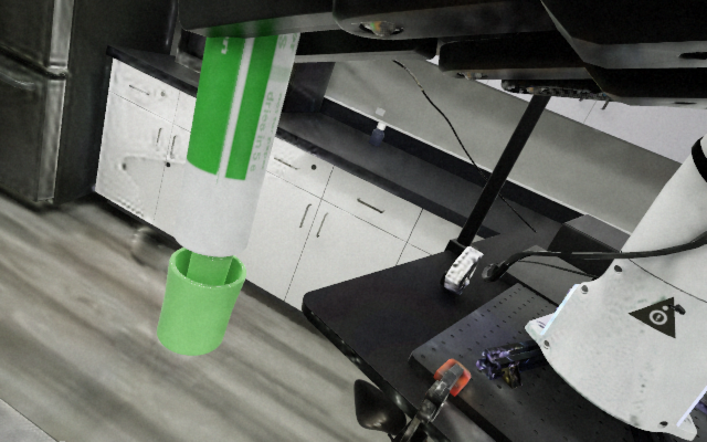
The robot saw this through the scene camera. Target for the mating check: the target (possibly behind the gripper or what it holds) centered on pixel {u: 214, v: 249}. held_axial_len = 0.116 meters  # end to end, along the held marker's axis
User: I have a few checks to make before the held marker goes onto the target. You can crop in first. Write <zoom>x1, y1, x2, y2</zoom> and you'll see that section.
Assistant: <zoom>90, 90, 290, 290</zoom>
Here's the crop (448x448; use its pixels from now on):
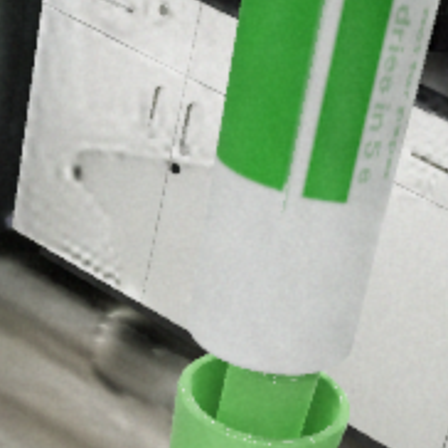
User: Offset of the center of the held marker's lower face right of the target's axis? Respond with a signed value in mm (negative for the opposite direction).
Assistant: -1
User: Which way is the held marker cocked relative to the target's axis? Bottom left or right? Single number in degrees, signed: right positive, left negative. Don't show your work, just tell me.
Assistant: 3
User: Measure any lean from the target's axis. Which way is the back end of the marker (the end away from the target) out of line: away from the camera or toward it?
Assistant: Away from the camera
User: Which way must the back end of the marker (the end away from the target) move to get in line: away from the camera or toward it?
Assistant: Toward it
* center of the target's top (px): [278, 357]
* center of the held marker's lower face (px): [271, 336]
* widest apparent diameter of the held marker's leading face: 167 px
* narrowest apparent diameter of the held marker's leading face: 74 px
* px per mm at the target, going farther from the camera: 4.7
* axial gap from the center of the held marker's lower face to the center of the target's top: 3 mm
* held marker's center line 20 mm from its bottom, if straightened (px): [318, 165]
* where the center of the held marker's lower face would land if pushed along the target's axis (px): [264, 362]
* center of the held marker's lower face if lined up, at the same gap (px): [285, 332]
